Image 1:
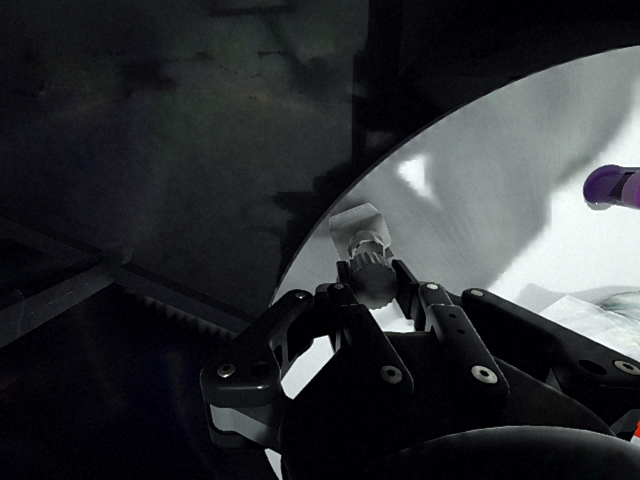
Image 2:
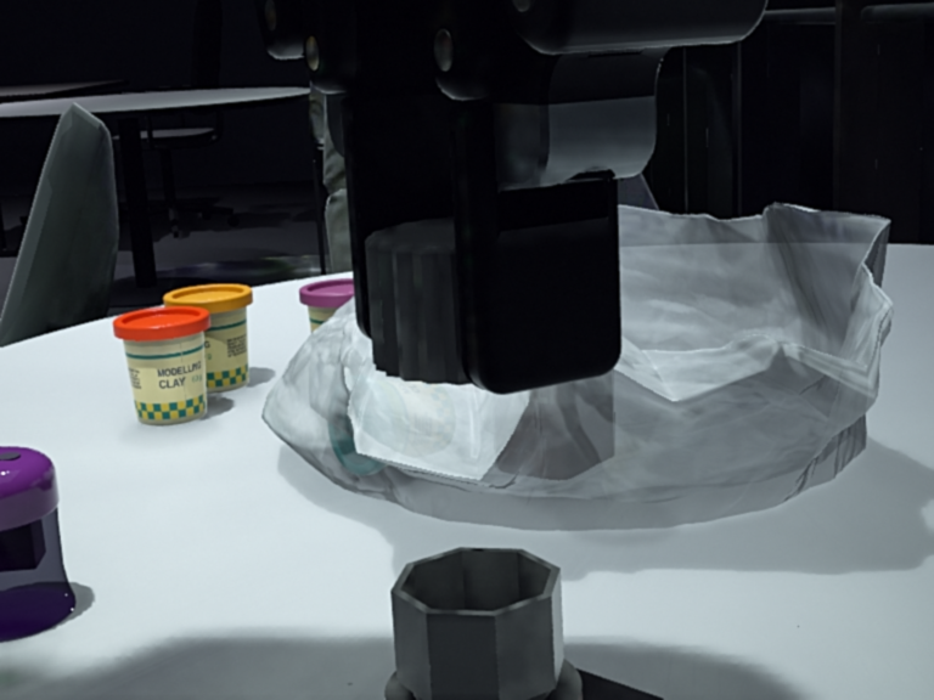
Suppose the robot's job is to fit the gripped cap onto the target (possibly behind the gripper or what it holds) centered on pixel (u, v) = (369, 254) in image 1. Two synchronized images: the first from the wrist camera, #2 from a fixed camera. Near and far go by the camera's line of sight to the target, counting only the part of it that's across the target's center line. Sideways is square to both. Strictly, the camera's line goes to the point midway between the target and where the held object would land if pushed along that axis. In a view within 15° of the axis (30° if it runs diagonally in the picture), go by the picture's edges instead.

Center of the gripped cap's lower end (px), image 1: (367, 274)
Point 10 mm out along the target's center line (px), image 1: (371, 259)
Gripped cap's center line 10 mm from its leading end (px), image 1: (370, 281)
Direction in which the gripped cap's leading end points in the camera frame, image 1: [-0.01, -0.30, 0.95]
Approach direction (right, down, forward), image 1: [0.01, -0.30, 0.95]
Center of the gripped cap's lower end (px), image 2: (485, 355)
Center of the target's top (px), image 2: (477, 578)
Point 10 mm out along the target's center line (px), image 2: (473, 520)
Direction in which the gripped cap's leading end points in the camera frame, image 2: [0.06, 0.97, 0.23]
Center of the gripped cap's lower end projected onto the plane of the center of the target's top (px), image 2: (497, 598)
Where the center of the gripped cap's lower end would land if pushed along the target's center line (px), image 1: (359, 253)
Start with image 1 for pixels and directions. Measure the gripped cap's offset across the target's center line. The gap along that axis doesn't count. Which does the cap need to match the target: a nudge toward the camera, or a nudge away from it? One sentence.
It needs a nudge away from the camera.
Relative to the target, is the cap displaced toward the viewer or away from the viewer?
Toward the viewer
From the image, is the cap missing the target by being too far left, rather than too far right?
Yes
